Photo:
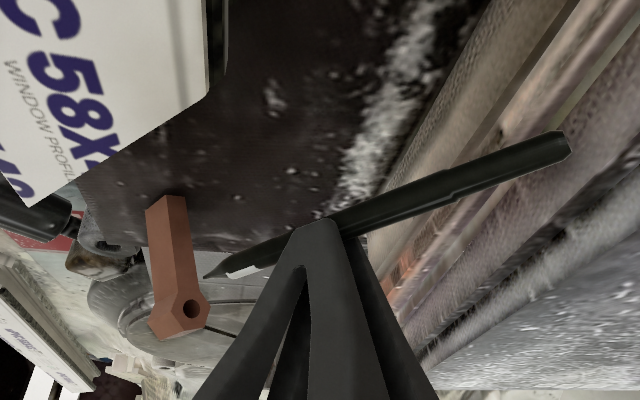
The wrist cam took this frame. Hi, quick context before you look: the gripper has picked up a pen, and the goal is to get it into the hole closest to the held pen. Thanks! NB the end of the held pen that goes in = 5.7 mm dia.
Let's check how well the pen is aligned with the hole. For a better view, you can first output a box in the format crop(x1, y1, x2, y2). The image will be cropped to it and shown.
crop(140, 220, 260, 340)
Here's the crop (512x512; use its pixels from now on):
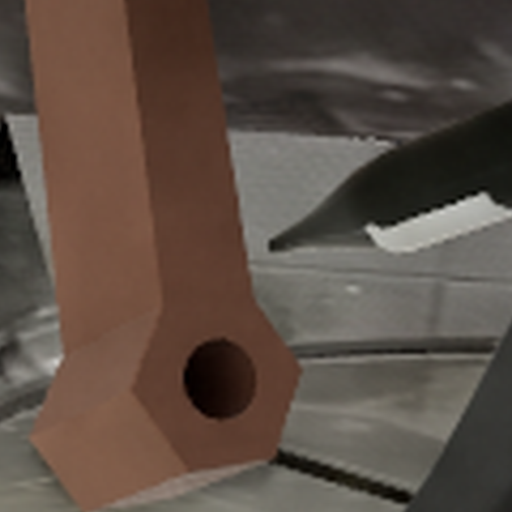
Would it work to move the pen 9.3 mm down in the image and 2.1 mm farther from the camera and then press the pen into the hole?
No. Swing the pen's back end 4° up in the image, pivoting on its leading end. Then make that move, and guide it straight in.
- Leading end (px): [275, 245]
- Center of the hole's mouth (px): [220, 379]
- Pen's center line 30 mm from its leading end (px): [486, 166]
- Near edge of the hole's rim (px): [187, 396]
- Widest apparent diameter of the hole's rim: 83 px
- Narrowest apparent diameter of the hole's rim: 72 px
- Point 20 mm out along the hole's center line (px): [336, 327]
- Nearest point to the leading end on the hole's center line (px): [333, 329]
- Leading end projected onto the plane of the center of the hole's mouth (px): [166, 301]
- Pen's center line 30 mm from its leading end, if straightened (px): [477, 142]
